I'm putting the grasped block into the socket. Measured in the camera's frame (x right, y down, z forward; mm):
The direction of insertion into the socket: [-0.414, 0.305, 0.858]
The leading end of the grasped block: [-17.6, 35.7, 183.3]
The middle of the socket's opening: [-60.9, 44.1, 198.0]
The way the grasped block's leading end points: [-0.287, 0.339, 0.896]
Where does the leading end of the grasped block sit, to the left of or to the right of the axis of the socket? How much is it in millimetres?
Right, 32 mm
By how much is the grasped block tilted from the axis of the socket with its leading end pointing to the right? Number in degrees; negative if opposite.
7.7
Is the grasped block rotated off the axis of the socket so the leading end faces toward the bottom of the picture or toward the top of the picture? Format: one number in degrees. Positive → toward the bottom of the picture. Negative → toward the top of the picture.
1.1
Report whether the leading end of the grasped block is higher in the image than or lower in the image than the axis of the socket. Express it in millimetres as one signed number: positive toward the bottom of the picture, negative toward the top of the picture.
-3
